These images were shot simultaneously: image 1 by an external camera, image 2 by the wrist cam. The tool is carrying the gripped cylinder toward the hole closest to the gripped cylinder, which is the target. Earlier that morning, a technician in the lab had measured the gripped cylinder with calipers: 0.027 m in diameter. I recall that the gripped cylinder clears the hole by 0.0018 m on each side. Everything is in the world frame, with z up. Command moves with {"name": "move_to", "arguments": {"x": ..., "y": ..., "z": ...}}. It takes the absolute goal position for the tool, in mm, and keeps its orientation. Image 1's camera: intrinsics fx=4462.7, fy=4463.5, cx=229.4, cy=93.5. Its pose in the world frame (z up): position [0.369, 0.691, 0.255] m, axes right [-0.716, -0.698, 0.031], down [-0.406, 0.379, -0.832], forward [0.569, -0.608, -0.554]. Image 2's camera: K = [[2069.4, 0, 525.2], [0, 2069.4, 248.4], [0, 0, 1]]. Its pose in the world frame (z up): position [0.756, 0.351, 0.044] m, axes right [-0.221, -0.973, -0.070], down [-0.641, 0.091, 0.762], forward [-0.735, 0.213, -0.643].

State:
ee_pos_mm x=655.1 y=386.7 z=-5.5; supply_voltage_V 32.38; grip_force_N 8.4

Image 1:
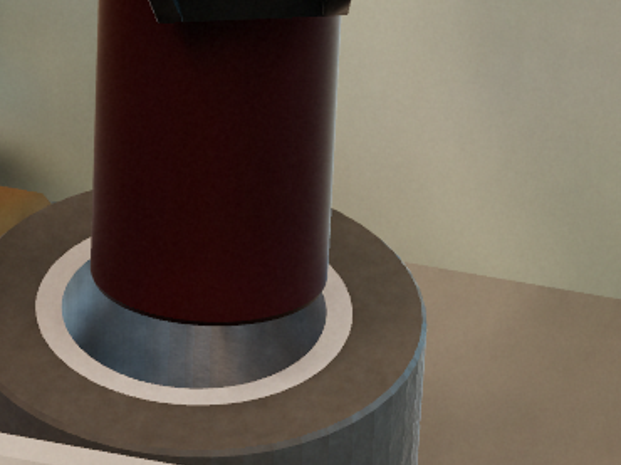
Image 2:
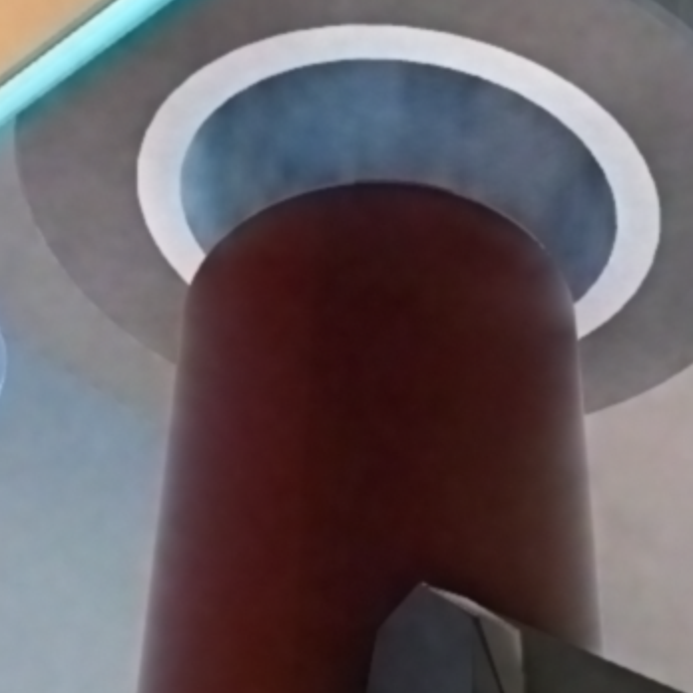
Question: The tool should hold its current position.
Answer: {"name": "move_to", "arguments": {"x": 655.1, "y": 386.7, "z": -5.5}}
